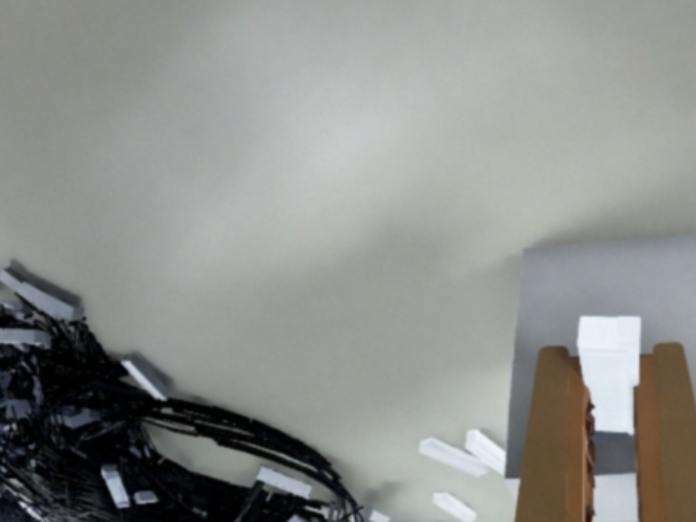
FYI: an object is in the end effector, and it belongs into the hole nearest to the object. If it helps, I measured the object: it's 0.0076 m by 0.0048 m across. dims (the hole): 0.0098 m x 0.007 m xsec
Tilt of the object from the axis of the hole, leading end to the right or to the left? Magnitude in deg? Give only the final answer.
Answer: 1° left

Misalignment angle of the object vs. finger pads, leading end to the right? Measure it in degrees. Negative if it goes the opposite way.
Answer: 0

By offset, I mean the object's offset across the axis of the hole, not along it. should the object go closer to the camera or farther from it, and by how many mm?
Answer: farther from the camera, 3.4 mm

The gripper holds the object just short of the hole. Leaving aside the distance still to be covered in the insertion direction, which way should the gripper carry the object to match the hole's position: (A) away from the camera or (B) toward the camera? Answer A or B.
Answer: A

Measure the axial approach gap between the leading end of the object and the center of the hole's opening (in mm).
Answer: 7.7

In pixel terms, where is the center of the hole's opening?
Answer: (605, 426)

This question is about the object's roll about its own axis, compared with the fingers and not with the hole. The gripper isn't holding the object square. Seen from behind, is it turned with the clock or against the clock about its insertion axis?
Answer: It's turned with the clock.

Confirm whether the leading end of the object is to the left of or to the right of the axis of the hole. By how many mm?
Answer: 1.8 mm right

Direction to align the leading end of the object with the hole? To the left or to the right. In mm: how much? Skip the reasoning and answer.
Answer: 1.8 mm left

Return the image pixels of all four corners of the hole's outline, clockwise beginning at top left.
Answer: (578, 411), (630, 408), (633, 441), (579, 444)

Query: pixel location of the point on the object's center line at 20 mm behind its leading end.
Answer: (611, 371)

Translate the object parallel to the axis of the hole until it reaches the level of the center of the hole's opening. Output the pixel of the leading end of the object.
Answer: (617, 441)

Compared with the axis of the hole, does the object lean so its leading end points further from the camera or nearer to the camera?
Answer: further

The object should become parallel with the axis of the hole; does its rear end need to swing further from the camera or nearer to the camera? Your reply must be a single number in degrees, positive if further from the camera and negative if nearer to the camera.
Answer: 8

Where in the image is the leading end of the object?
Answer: (615, 421)

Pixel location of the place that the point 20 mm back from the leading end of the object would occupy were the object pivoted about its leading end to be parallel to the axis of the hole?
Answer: (606, 354)

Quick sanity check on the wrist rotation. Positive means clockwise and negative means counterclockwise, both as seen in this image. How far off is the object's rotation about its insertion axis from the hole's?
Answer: 7°

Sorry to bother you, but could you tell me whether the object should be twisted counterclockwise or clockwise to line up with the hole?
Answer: Counterclockwise
